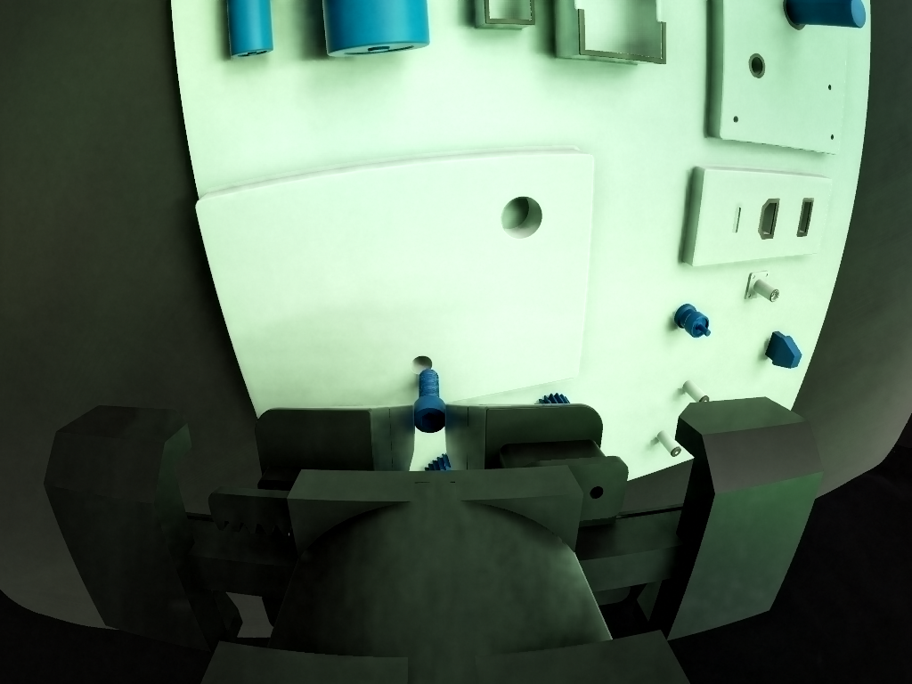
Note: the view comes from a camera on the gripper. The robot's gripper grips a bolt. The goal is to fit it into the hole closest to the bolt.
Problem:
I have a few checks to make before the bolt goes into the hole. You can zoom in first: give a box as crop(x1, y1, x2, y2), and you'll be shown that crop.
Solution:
crop(380, 340, 480, 440)
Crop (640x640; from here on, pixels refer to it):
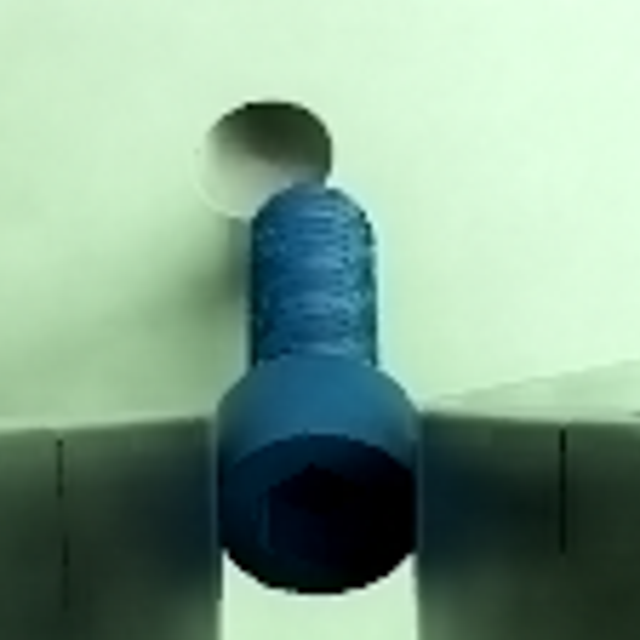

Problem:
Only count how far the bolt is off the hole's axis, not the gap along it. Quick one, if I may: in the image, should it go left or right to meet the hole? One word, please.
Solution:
left

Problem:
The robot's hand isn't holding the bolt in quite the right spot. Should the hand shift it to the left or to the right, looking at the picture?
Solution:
It should shift it to the left.

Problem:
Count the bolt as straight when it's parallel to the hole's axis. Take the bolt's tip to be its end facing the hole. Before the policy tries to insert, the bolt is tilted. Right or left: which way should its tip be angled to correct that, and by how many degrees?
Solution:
Left, 10 degrees

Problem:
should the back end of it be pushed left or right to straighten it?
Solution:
right

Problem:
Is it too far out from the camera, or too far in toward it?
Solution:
Too far out from the camera, 5.0 mm.
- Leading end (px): [312, 234]
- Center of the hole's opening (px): [264, 161]
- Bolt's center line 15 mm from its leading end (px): [315, 374]
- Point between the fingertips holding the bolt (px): [334, 472]
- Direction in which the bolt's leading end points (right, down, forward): [-0.06, -0.51, 0.86]
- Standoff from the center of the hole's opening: 2.5 mm
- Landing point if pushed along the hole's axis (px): [305, 213]
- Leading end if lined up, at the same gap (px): [271, 182]
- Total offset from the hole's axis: 5.2 mm
